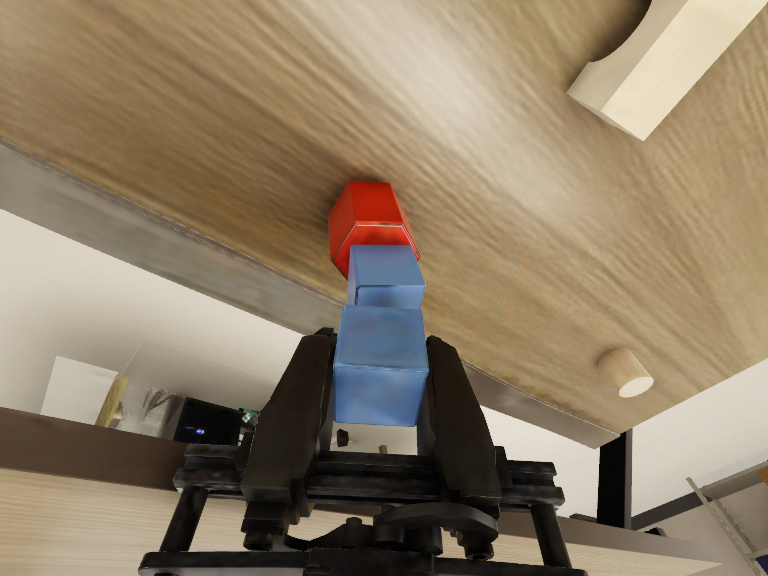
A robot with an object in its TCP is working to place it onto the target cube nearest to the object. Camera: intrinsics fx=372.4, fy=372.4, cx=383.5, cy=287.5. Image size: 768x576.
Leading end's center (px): [379, 336]
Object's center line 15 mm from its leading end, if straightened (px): [385, 367]
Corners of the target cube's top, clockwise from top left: [355, 285], [426, 285], [414, 336], [351, 338]
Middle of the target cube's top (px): [387, 312]
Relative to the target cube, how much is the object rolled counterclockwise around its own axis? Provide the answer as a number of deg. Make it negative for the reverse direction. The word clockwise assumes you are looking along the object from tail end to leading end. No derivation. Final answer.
2
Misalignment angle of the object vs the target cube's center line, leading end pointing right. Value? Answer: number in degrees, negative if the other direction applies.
8
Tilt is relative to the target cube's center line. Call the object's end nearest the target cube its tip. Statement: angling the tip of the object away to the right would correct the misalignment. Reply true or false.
false
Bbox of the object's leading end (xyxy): [341, 303, 422, 365]
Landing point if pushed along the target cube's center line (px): [375, 313]
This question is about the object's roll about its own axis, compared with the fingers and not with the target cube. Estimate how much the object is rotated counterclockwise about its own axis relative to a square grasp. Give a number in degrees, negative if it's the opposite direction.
0
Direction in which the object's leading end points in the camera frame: [0.01, -0.58, 0.81]
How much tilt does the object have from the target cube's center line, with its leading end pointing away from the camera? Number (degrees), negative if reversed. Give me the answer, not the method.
6
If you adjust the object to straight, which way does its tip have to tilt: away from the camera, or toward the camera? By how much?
Toward the camera, 6 degrees
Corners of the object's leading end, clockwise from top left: [342, 303], [422, 309], [412, 365], [341, 360]
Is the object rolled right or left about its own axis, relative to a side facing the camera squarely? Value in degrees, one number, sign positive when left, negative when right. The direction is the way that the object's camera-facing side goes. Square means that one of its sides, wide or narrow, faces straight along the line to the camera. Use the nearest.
-3
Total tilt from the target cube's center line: 10°
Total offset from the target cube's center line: 0.0049 m
